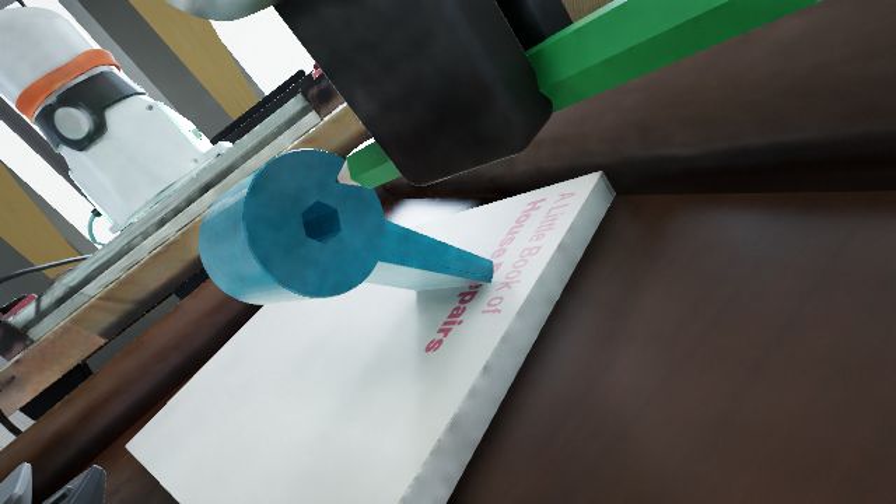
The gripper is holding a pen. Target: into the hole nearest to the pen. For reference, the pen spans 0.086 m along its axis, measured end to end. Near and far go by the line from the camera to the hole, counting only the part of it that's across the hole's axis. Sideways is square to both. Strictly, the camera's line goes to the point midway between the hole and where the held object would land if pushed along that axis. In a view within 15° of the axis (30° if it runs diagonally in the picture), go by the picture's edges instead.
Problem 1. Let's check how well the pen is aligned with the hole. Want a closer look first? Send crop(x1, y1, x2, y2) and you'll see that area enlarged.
crop(260, 110, 450, 300)
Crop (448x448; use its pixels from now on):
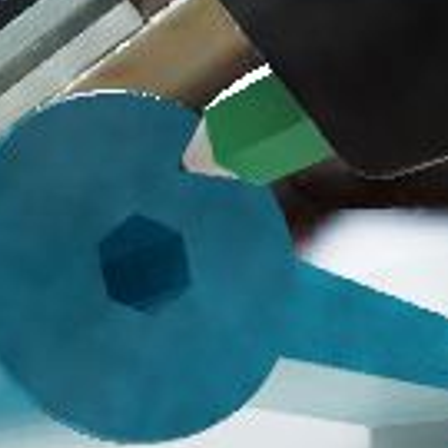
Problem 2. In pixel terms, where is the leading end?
x=178, y=168
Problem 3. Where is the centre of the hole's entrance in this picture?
x=145, y=264
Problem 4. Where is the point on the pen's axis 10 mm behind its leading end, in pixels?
x=240, y=137
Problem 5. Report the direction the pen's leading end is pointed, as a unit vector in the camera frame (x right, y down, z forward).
[-0.63, 0.12, 0.77]
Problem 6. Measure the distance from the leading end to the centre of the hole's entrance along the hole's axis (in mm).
7.1
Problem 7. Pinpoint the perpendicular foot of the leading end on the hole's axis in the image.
x=184, y=250
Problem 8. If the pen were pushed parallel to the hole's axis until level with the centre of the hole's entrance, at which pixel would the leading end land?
x=140, y=187
